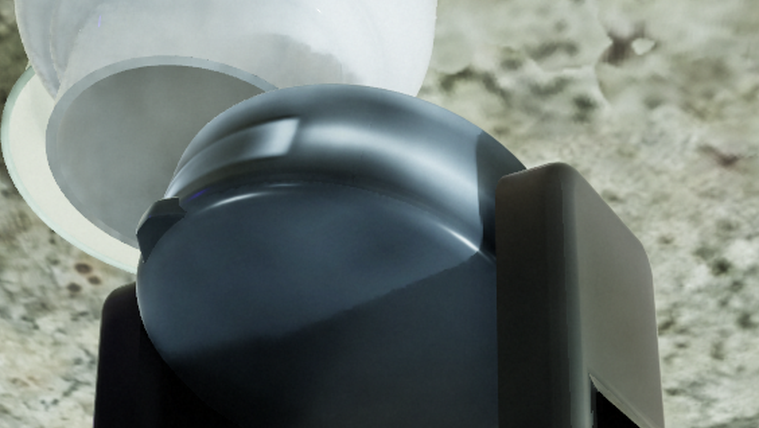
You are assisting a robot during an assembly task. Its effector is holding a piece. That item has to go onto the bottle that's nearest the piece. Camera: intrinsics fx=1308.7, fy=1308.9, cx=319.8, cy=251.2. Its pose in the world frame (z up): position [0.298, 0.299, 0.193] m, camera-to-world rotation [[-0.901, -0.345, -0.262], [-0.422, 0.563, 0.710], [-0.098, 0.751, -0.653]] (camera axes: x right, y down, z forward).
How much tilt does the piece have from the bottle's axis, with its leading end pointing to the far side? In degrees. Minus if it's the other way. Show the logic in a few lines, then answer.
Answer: If it were straight, the piece would be seen about 48° from end-on
It's seen about 46° from end-on
Its tail end leans 48 - 46 = 2° to the near side, so its leading end points to the far side
Answer: 2

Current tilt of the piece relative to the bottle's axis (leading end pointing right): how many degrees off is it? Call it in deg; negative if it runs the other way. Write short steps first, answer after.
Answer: Leading end at [363, 239]
10 mm back along its center line: [342, 310]
If it were straight, that would be at [355, 315]
The difference has a component of 13.4 px left
At about 10.33 px/mm, that's 13.4 / 10.33 = 1.3 mm
Its tail end leans asin(1.3 / 10) = 7° that way, so its leading end points right
Answer: 7

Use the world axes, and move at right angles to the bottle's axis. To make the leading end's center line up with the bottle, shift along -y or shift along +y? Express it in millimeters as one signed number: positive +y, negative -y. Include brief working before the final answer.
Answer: Move right ≈ -19.0 mm, along [-0.96, -0.30, 0.00]
Move to the far side ≈ 3.5 mm, along [-0.30, 0.96, 0.00]
y: -19.0 × -0.3 + 3.5 × 0.96 = 9.1 mm
Answer: 9.1

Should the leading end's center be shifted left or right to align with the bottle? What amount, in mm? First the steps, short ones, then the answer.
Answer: Leading end at [363, 239], bottle at [190, 168]
Gap along the axis ≈ 9.0 mm
Pushed straight on, it lands at [369, 175]
Its miss has a component of 177.7 px right
Scale that way ≈ 9.36 px/mm
Offset = 177.7 / 9.36 = 19.0 mm
Answer: 19.0 mm left

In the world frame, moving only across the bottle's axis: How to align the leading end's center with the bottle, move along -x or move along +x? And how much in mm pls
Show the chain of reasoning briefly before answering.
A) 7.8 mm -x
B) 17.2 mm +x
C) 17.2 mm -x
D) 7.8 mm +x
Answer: Move right ≈ -19.0 mm, along [-0.96, -0.30, 0.00]
Move to the far side ≈ 3.5 mm, along [-0.30, 0.96, 0.00]
x: -19.0 × -0.96 + 3.5 × -0.3 = 17.2 mm
Answer: B

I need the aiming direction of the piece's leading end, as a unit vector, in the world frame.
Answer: [-0.14, 0.00, -0.99]

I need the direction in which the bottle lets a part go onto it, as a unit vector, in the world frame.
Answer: [0.00, 0.00, -1.00]

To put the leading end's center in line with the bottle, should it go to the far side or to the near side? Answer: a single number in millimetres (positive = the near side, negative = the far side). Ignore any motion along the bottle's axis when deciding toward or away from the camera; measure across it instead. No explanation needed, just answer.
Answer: -3.5

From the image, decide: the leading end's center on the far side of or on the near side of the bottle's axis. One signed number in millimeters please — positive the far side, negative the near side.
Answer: -3.5

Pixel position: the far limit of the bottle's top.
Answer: [182, 262]

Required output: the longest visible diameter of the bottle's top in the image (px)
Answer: 296

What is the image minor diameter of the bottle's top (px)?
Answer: 202

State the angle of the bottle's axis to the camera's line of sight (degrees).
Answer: 47

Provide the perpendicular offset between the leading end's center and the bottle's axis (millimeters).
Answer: 19.3
